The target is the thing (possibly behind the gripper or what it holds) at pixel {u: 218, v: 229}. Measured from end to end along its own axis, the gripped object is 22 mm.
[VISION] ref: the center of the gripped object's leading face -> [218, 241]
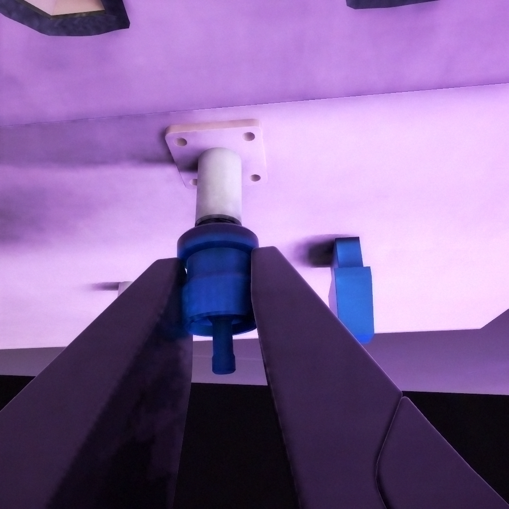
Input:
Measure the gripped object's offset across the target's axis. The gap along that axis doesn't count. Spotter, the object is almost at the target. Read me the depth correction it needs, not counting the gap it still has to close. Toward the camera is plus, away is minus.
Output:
-1.8 mm
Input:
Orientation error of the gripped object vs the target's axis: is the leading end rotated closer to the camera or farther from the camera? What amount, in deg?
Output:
0 degrees
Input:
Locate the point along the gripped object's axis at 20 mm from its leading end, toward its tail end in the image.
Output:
[223, 360]
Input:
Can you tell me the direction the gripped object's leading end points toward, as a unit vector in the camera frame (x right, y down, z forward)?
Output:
[-0.08, -0.90, 0.44]
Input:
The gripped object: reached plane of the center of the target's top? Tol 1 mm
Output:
No
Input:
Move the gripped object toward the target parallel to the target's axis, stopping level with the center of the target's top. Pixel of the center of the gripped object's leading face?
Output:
[218, 224]
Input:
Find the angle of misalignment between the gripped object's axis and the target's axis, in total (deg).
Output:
4 degrees
